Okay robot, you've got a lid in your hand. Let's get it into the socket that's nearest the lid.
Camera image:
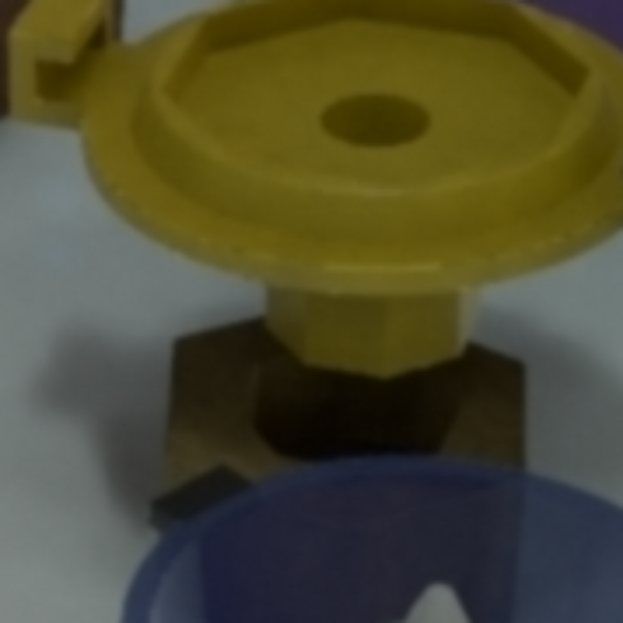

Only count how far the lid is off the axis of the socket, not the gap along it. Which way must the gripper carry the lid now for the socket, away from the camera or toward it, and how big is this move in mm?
Toward the camera, 13.8 mm.

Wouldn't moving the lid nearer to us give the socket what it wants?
Yes

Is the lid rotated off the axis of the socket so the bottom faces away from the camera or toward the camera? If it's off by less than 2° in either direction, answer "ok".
Toward

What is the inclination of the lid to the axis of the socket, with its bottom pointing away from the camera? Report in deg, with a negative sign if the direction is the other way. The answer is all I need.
-4

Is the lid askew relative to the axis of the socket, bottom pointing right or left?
Right

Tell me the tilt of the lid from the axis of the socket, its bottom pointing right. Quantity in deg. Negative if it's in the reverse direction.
+4

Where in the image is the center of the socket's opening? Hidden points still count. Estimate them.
[348, 406]

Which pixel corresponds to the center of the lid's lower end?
[372, 322]

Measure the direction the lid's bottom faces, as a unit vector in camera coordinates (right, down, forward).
[-0.02, 0.85, 0.52]

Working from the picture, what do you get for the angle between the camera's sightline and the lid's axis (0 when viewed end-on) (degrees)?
59

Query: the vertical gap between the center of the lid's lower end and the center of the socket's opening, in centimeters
0.29

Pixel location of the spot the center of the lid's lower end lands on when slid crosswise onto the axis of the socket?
[350, 386]

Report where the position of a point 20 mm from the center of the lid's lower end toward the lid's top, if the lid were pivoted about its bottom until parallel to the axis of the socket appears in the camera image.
[385, 183]

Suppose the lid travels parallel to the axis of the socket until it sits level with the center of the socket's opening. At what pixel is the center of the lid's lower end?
[370, 342]

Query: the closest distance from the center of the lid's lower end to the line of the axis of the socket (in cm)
1.39
